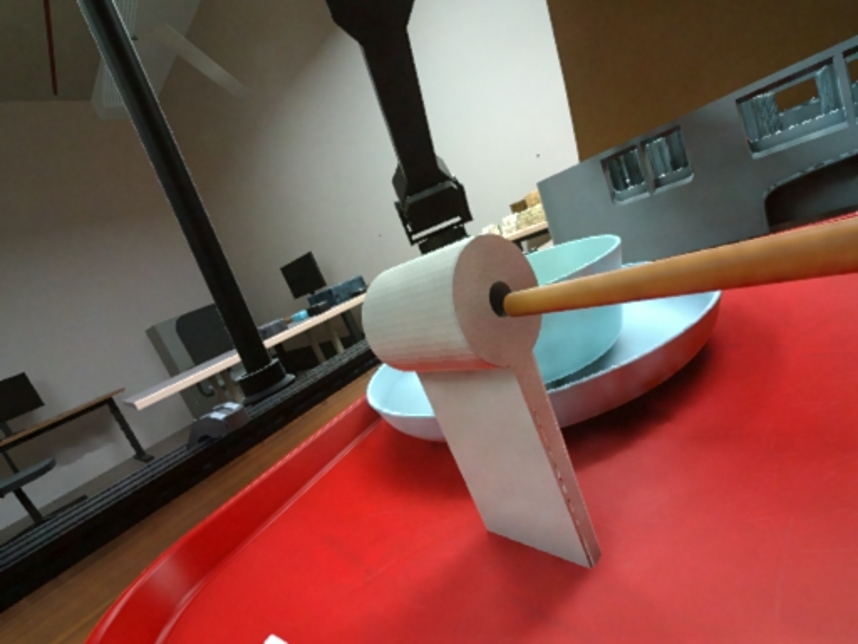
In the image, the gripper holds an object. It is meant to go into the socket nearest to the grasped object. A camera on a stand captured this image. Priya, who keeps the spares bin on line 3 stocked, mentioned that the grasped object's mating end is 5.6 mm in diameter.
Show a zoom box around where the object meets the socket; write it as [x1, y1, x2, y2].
[430, 210, 640, 420]
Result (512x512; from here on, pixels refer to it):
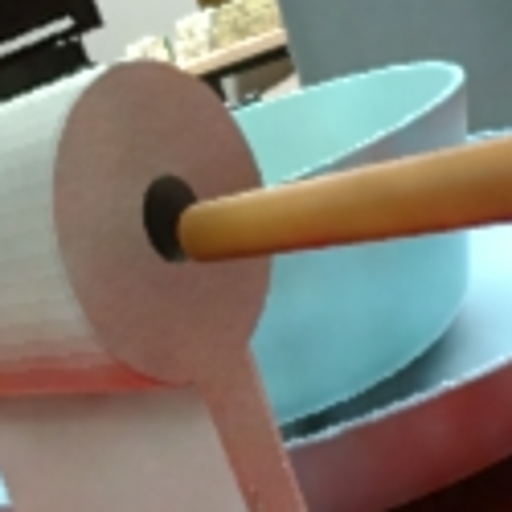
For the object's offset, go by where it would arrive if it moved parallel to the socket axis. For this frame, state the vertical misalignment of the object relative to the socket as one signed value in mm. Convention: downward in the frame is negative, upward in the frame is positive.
-1.7 mm
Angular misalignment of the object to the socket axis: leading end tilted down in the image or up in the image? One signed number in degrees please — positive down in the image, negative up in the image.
-1
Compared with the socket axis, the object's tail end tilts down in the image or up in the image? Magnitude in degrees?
Down, 1 deg
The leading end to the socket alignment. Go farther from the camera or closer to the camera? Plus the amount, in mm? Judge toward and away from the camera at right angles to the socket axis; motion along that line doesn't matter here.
Farther, 1.0 mm
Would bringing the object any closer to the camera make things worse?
Yes
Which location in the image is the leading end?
(192, 235)
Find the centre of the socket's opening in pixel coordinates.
(173, 219)
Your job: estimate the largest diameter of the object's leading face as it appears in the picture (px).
60 px
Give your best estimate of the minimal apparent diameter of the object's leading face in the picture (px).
38 px
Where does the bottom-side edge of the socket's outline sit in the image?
(182, 264)
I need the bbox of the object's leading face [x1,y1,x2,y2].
[172, 205, 211, 265]
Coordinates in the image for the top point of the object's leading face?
(186, 206)
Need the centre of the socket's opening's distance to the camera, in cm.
8.8 cm
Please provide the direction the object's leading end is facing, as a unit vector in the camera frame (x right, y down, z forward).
[-0.63, 0.11, 0.77]
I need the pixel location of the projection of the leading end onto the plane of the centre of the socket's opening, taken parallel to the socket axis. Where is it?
(170, 239)
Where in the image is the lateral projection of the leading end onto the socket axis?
(195, 214)
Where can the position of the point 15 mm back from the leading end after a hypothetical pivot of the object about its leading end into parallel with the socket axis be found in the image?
(351, 205)
